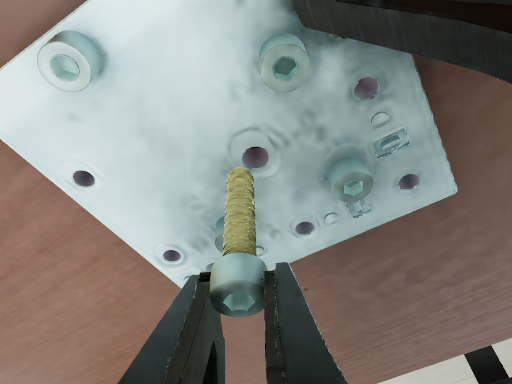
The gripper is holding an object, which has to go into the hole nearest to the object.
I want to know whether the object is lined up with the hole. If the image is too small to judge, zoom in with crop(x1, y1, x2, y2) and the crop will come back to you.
crop(160, 110, 320, 270)
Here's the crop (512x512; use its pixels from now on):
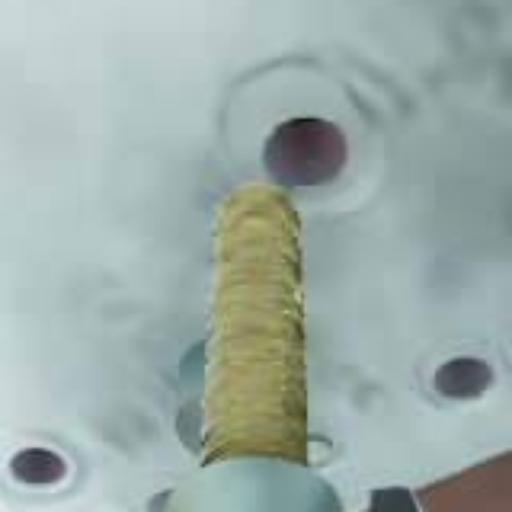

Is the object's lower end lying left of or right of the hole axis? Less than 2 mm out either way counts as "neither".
Left

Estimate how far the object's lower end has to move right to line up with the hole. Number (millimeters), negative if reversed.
5

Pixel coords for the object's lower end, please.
[258, 207]

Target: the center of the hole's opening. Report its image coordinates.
[306, 154]

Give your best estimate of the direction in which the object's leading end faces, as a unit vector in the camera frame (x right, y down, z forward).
[-0.03, -0.63, 0.78]

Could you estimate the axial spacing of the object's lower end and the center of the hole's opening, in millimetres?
9 mm

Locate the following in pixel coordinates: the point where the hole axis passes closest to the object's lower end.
[311, 211]

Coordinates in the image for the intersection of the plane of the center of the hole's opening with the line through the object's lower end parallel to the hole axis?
[257, 149]
